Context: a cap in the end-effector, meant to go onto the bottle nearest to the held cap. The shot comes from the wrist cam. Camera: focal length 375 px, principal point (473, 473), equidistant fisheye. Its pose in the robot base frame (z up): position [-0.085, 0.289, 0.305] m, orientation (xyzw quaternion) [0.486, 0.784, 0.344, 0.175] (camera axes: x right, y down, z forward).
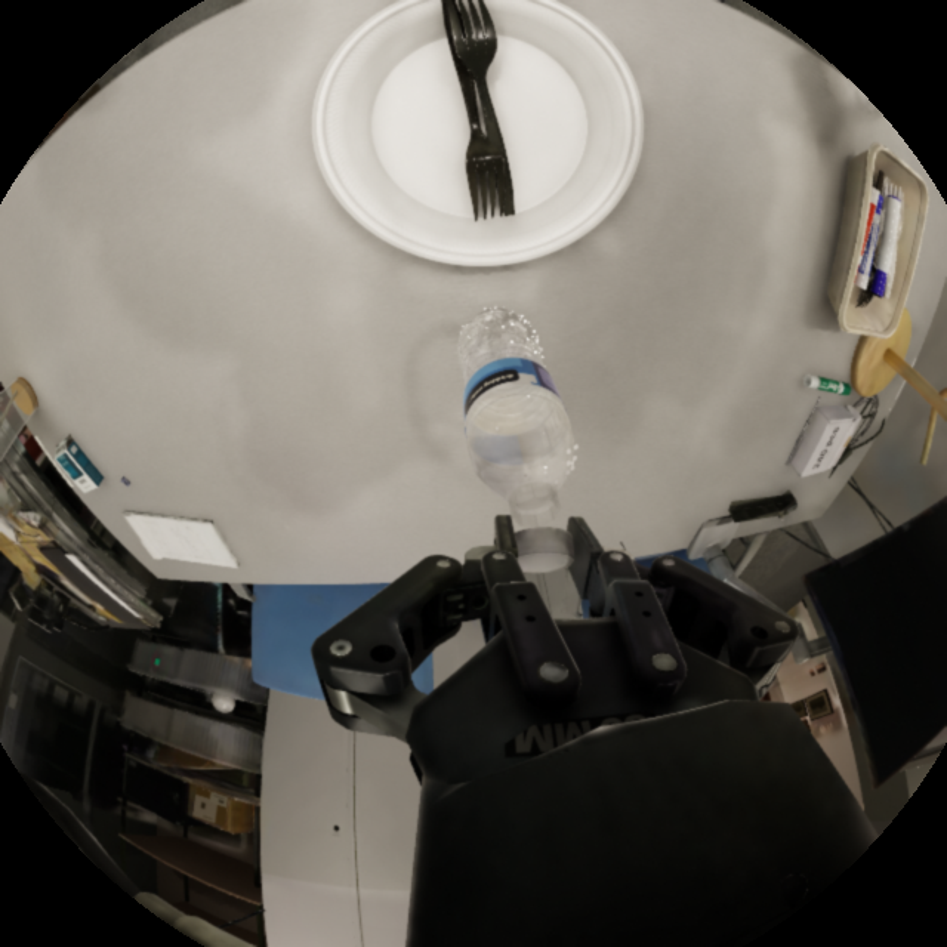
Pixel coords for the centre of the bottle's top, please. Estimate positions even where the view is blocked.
(536, 513)
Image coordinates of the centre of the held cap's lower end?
(539, 538)
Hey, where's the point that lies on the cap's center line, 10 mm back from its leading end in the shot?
(540, 560)
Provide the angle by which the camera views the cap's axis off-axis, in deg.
69
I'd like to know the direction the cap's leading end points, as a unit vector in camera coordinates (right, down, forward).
[0.03, -0.86, 0.51]
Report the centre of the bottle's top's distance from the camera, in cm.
18.1 cm
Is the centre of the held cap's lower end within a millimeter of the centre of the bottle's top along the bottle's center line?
No
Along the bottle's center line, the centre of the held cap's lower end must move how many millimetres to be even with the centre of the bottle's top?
17 mm
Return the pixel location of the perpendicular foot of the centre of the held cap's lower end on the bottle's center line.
(542, 542)
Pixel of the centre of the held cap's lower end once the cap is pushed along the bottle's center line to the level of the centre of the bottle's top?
(533, 509)
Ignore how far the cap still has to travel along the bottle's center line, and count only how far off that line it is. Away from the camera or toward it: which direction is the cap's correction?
Away from the camera.
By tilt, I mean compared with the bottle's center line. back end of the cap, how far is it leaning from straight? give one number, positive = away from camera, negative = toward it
+12°
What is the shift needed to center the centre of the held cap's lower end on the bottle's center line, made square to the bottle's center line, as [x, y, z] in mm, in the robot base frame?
[1.9, 2.9, 0.0]
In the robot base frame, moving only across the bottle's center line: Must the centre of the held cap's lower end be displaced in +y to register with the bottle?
Yes
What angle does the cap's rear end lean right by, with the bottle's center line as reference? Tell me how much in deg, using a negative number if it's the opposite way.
-8
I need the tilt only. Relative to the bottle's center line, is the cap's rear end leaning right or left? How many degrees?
8° left
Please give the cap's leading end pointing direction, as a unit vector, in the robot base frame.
[-0.25, -0.04, -0.97]
